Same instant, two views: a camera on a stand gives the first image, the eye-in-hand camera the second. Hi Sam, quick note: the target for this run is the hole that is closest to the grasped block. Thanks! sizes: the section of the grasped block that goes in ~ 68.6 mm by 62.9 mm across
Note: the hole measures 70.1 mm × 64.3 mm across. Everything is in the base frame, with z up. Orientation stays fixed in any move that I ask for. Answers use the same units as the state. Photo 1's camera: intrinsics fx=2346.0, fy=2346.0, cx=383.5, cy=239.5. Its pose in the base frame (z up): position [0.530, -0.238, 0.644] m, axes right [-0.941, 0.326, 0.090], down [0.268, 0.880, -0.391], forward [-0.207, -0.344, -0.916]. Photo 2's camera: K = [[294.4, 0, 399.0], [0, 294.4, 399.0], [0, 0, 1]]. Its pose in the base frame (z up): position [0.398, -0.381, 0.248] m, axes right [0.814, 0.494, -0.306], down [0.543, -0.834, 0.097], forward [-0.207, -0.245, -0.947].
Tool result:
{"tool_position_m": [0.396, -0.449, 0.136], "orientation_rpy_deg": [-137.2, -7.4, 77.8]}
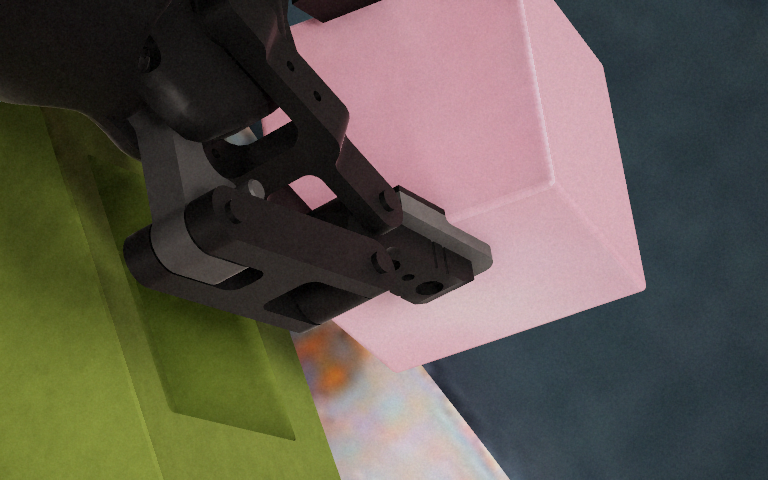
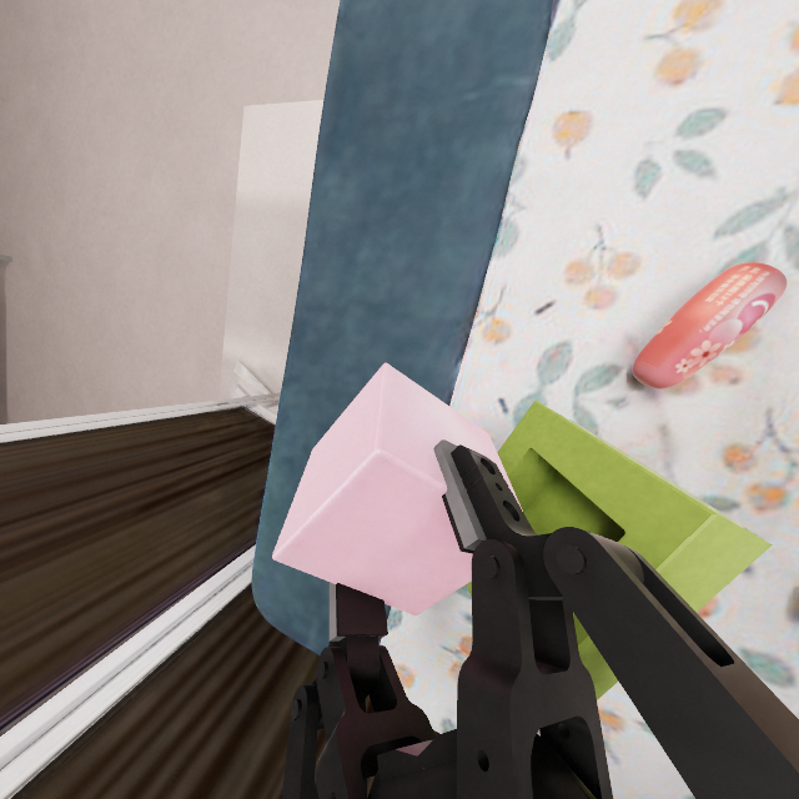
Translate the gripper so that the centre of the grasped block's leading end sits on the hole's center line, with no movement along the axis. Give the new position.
[0.398, -0.442, 0.139]

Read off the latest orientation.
[-137.2, -7.4, 77.8]

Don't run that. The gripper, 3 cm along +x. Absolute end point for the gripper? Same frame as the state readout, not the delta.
[0.426, -0.449, 0.136]
